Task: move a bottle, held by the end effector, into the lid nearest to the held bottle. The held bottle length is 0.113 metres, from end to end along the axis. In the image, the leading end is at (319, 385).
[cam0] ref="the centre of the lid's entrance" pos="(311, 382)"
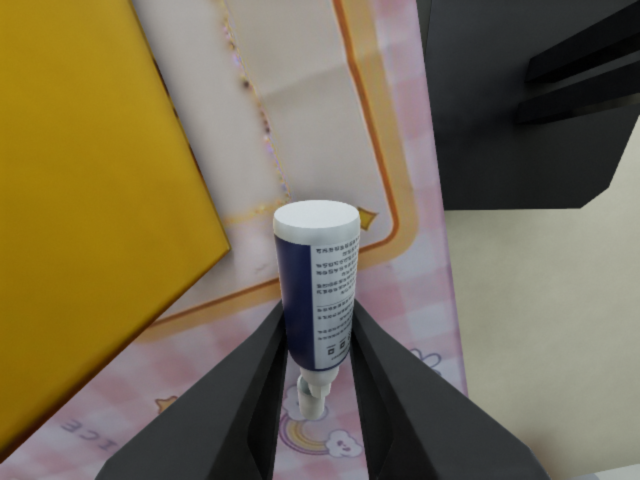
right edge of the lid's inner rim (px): (323, 382)
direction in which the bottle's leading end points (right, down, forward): [0.01, 0.89, 0.46]
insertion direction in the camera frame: [0.01, 0.95, 0.31]
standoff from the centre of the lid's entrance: 5.0 mm
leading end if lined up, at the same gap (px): (311, 376)
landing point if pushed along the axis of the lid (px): (319, 391)
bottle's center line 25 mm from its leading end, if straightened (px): (319, 354)
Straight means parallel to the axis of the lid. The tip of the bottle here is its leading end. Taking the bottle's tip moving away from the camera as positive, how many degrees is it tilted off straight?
9°
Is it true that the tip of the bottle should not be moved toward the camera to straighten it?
No
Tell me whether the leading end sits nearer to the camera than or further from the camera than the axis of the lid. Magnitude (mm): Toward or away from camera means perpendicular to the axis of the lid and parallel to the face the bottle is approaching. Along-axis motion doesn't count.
6.1 mm nearer
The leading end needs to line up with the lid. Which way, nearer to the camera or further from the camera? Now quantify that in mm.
6.1 mm further
